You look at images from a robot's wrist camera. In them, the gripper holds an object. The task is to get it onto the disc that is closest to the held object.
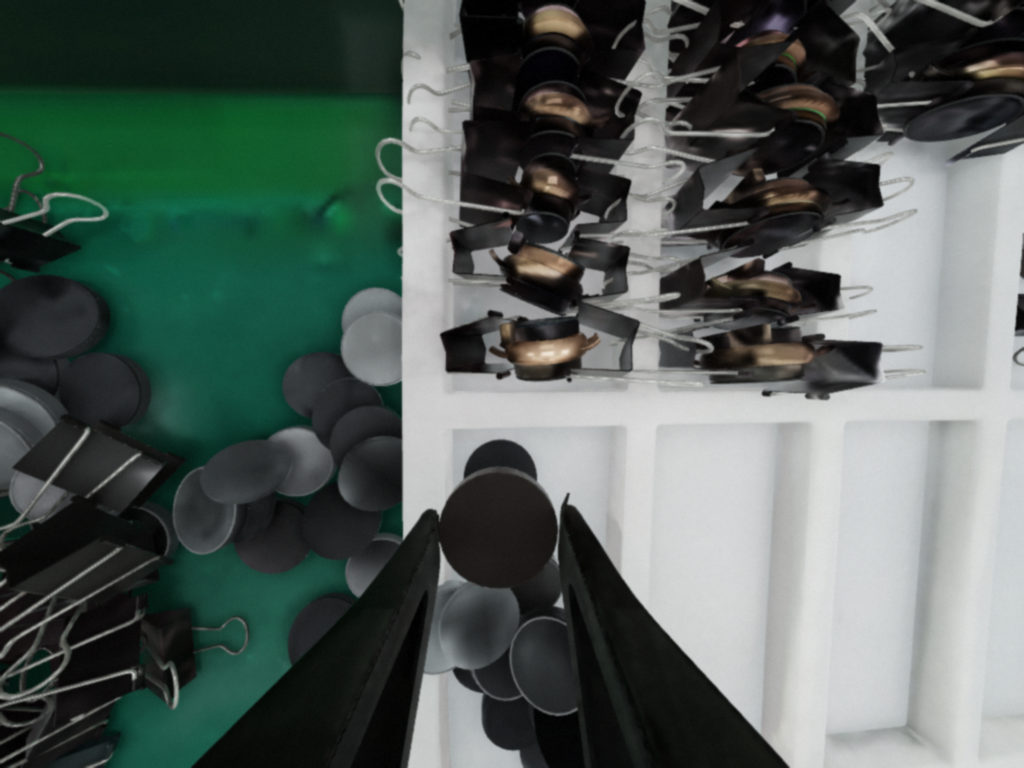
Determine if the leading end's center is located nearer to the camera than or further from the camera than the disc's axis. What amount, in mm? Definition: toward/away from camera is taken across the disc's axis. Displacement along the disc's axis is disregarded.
nearer, 13.4 mm
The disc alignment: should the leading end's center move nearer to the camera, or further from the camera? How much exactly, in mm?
further, 13.4 mm
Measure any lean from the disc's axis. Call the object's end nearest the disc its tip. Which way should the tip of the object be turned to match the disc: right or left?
Left
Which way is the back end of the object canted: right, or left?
It's canted left.
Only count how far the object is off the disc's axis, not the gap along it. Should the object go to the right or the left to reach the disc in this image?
The right
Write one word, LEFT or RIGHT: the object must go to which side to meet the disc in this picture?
RIGHT
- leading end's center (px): (499, 520)
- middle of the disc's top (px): (501, 478)
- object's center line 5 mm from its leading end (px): (498, 528)
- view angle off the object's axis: 25°
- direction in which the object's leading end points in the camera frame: [-0.01, -0.05, 1.00]
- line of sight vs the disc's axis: 19°
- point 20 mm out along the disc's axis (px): (503, 492)
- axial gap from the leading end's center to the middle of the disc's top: 76.7 mm
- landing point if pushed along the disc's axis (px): (491, 455)
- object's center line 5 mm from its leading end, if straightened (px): (500, 528)
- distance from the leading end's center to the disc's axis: 13.8 mm
